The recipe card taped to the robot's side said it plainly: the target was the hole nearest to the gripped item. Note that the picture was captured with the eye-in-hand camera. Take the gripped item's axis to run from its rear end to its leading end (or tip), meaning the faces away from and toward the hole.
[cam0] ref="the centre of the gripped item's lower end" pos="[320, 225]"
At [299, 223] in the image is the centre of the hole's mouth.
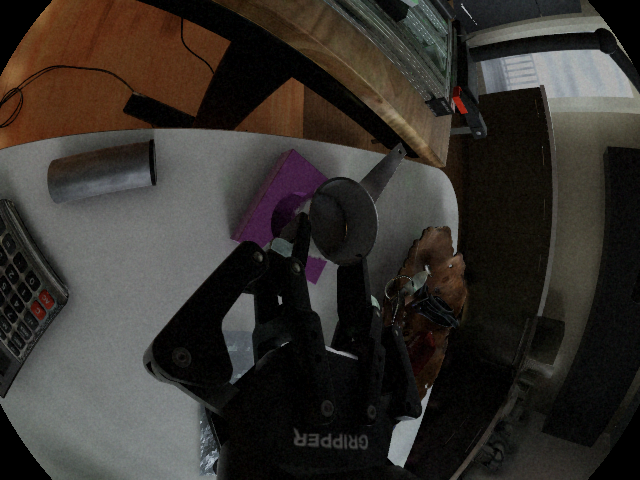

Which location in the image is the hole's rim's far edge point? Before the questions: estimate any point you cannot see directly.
[324, 225]

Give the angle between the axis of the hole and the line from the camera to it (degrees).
30

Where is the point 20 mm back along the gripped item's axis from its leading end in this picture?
[337, 222]

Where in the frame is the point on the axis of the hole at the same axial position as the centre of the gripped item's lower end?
[325, 225]

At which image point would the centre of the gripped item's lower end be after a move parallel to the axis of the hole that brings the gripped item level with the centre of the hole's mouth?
[294, 222]

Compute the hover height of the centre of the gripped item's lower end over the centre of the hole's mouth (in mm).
37

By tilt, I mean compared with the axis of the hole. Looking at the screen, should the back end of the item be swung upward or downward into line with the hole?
downward

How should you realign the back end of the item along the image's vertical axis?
Tilt it down

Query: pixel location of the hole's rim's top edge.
[302, 192]

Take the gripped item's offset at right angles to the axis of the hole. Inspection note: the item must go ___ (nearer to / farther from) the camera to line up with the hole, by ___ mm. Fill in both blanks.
Farther from, 5 mm

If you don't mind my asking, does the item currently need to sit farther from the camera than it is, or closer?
farther
